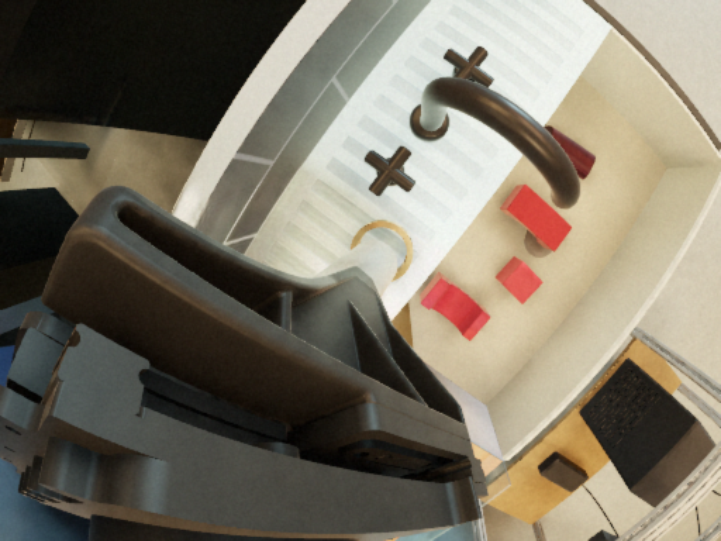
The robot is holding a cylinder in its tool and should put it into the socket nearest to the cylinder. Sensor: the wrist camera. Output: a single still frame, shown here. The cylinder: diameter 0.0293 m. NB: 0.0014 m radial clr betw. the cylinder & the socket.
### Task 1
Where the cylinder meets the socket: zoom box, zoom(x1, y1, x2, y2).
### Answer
zoom(310, 180, 460, 330)
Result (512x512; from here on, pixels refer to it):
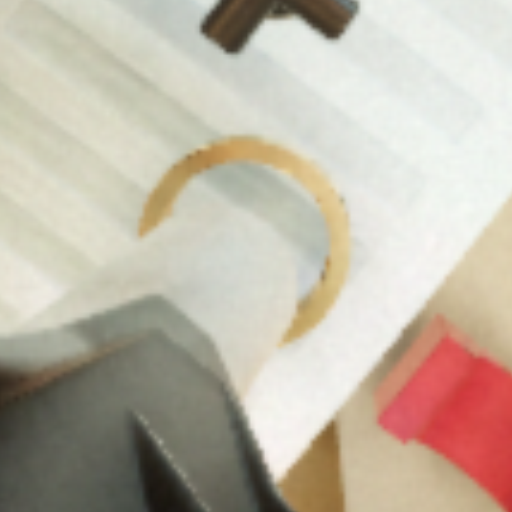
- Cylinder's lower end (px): (217, 285)
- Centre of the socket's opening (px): (243, 248)
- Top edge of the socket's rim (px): (244, 160)
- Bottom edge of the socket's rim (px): (242, 333)
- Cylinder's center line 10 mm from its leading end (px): (203, 299)
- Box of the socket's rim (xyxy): [158, 161, 328, 332]
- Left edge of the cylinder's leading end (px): (138, 280)
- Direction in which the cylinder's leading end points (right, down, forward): [0.27, -0.26, 0.93]
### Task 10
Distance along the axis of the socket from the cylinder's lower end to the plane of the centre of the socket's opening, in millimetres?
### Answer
Hard to tell when looking along the axis: roughly 2 to 26 mm. A look from the side would settle it.
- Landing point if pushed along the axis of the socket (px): (224, 271)
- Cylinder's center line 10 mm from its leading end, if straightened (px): (211, 296)
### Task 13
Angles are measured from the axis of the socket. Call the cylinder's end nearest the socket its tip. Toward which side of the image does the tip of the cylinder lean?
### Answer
Right
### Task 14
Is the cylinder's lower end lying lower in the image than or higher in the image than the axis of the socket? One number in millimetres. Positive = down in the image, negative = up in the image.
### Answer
+4
